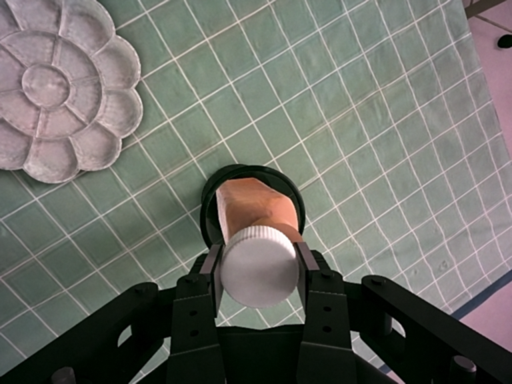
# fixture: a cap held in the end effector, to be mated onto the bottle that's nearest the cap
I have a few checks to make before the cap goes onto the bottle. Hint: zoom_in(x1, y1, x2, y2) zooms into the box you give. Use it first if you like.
zoom_in(190, 180, 340, 330)
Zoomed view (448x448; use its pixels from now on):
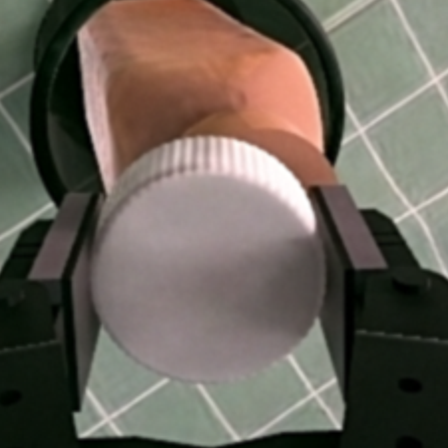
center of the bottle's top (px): (258, 213)
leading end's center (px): (206, 239)
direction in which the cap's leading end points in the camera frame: [0.00, -0.20, 0.98]
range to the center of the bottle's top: 16.2 cm
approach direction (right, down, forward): [-0.20, -0.16, 0.97]
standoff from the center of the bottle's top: 6 mm
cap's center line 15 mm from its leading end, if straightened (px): (225, 275)
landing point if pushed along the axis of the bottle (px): (200, 226)

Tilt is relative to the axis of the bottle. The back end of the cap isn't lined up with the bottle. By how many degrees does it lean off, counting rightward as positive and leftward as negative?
-12°

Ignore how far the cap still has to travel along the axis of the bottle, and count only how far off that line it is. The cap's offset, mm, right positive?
-12 mm

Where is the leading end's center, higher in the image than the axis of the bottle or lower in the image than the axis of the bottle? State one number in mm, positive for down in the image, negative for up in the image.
+2

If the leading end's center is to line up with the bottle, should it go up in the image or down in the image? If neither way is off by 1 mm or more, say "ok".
up
